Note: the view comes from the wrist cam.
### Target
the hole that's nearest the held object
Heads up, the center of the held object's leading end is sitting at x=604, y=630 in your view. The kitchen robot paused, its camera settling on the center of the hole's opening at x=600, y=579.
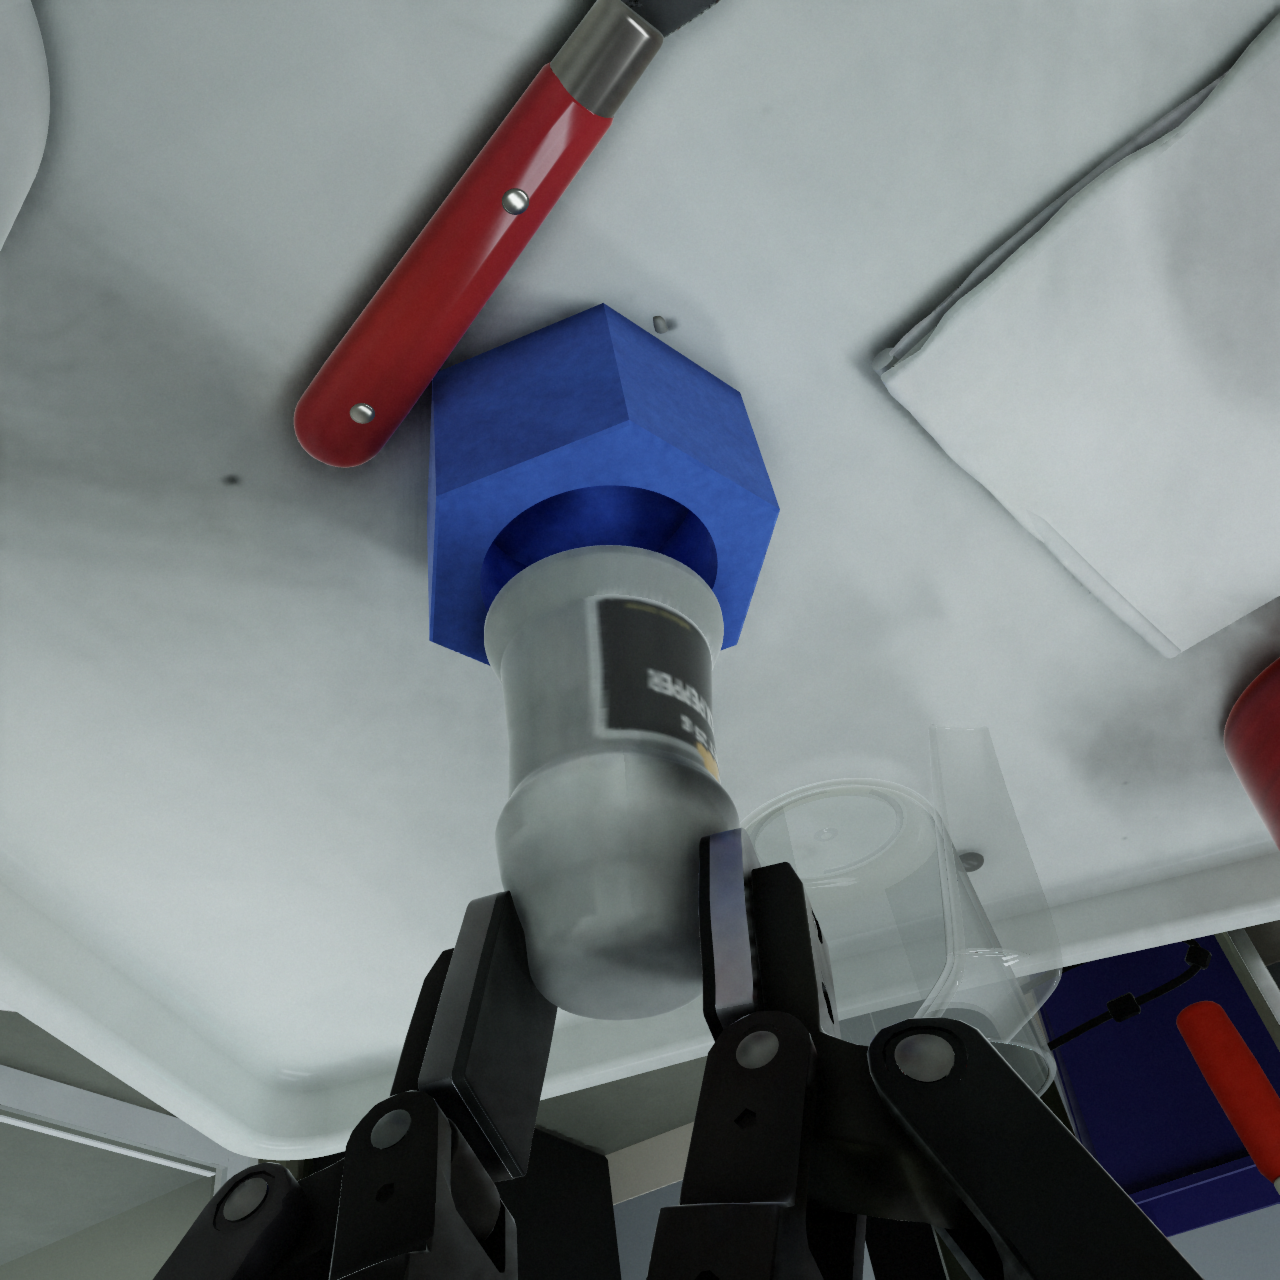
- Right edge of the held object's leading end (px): x=722, y=617
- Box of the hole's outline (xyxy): [480, 485, 717, 660]
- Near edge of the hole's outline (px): x=585, y=487
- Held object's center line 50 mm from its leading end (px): x=619, y=861
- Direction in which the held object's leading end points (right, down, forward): [-0.07, -0.73, 0.68]
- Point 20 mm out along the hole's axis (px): x=613, y=656
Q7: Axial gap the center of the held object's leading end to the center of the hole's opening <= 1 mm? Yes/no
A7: No
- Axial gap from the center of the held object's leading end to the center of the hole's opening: 9.0 mm
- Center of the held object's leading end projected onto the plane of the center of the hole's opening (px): x=598, y=597
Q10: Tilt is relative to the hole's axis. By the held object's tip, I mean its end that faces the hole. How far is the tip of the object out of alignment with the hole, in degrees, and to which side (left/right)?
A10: 4 degrees, right
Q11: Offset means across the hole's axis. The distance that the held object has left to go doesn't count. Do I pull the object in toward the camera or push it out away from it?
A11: Pull it in toward the camera, 4.7 mm.
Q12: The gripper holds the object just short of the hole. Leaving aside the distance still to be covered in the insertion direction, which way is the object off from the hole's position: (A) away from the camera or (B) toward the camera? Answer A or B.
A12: A
